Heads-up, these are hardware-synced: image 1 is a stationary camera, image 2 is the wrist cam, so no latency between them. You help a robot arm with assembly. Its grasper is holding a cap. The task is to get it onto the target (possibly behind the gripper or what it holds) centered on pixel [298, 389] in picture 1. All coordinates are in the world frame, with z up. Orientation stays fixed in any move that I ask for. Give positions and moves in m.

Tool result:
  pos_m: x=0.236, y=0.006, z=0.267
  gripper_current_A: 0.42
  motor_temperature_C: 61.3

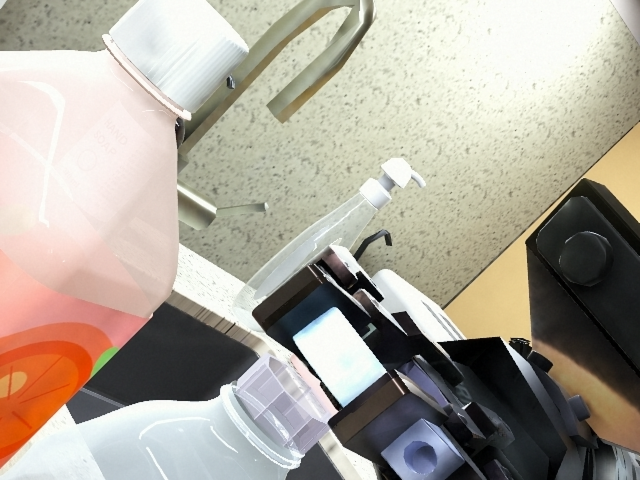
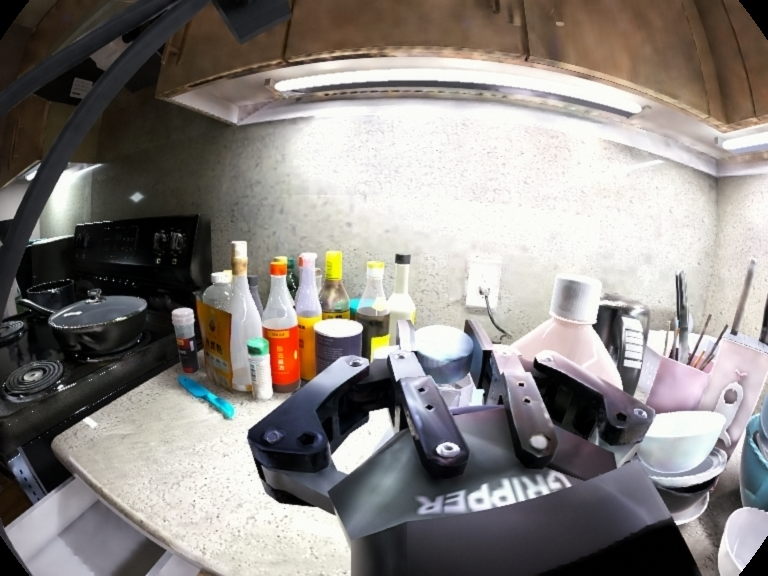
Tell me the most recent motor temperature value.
61.3 C
